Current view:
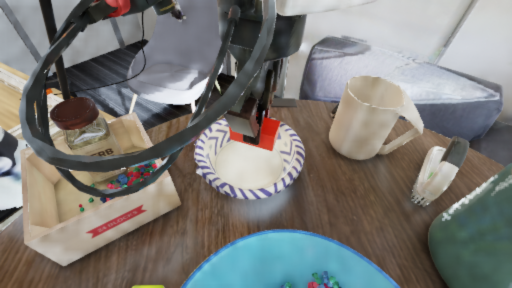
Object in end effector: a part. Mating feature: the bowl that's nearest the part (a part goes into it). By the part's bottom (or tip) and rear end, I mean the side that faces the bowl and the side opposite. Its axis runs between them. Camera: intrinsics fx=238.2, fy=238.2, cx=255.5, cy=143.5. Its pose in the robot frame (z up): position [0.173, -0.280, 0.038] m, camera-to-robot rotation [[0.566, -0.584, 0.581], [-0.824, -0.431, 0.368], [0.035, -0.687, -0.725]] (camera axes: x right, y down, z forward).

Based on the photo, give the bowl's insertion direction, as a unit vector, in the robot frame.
[0.00, 0.00, -1.00]

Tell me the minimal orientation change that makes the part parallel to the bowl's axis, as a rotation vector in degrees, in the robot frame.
[-3, 3, 0]

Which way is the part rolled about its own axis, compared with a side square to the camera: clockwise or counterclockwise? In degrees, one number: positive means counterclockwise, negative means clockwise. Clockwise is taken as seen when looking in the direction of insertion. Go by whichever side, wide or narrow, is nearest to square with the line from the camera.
-16

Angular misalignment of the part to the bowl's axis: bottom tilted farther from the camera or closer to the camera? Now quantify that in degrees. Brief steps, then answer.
If it were straight, the part would be seen about 45° from end-on
It's seen about 41° from end-on
Its rear end leans 45 - 41 = 4° closer to the camera, so its bottom points farther from the camera
=> 4 deg farther

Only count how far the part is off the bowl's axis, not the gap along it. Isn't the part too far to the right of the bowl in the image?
Yes

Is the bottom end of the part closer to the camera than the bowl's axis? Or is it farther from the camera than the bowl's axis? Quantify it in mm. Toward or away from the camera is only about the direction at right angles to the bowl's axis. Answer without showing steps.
9.6 mm farther

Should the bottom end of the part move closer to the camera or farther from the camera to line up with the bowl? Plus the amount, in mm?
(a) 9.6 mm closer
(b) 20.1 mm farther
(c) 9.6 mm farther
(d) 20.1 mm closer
a

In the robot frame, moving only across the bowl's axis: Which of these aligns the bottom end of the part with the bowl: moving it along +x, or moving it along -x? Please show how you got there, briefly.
Move right ≈ -4.1 mm, along [0.55, -0.83, 0.00]
Move farther from the camera ≈ -9.6 mm, along [0.83, 0.55, 0.00]
x: -4.1 × 0.55 + -9.6 × 0.83 = -10.2 mm
=> -x

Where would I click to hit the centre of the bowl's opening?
[250, 147]

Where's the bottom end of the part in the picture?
[254, 137]

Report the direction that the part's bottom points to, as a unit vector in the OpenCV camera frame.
[-0.05, 0.63, 0.77]

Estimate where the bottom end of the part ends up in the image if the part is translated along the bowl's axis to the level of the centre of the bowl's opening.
[253, 142]
